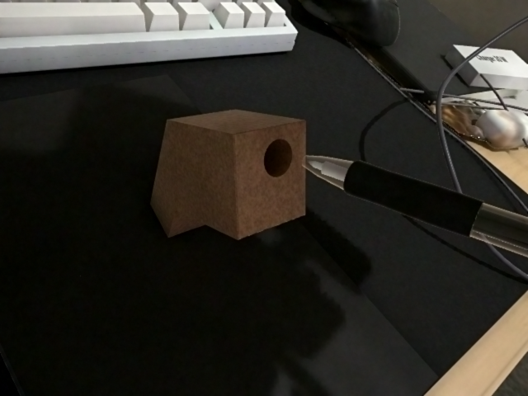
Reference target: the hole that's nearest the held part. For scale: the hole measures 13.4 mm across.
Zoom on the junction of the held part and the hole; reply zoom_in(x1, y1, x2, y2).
zoom_in(190, 60, 410, 280)
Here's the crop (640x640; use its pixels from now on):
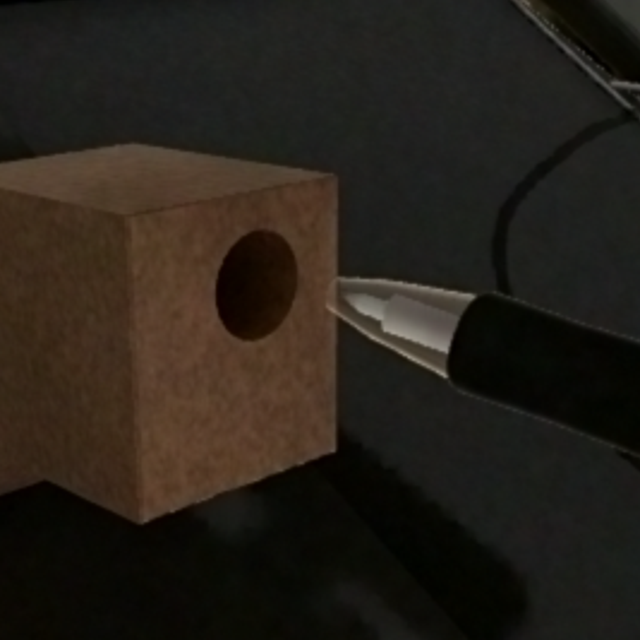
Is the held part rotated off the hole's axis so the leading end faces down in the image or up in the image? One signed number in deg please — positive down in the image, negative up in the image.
-5
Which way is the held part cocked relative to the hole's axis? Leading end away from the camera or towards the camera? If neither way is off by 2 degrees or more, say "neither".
Towards
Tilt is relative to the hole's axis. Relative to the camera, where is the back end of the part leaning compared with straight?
Away from the camera
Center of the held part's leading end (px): (333, 292)
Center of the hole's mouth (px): (257, 285)
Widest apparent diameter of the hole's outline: 114 px
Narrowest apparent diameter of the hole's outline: 80 px
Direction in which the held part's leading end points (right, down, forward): [-0.82, -0.33, 0.47]
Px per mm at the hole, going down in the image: 8.4
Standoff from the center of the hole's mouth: 11.3 mm
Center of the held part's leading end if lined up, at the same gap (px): (325, 302)
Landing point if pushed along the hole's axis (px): (265, 276)
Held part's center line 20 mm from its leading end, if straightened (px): (473, 326)
